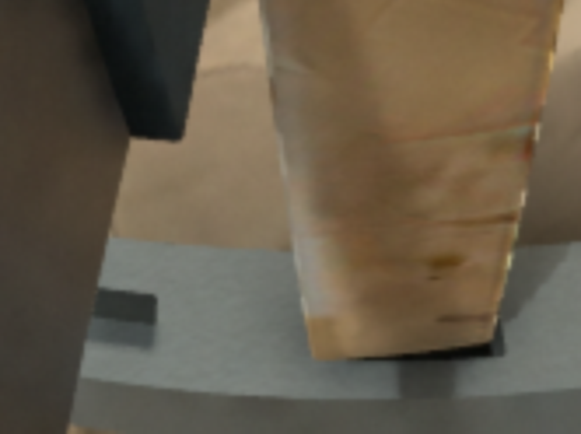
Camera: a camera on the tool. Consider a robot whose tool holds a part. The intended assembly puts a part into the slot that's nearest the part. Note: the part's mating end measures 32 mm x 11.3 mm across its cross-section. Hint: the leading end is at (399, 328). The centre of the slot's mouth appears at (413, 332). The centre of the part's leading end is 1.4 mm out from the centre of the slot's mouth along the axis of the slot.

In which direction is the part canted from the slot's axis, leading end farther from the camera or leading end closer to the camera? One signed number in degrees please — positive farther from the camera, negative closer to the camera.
-1
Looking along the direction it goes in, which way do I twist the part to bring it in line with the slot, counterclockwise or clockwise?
Twist it 6° clockwise.
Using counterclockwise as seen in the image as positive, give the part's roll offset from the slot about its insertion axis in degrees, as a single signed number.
6
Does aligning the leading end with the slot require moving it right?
Yes
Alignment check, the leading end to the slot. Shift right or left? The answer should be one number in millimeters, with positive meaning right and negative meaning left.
2.5
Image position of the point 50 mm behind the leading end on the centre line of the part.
(401, 206)
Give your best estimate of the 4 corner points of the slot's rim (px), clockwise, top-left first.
(322, 304), (500, 300), (506, 356), (321, 361)
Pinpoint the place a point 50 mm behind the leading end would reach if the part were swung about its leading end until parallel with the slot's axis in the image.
(403, 211)
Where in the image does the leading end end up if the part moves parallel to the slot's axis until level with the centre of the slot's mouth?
(399, 330)
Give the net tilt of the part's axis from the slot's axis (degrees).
1°
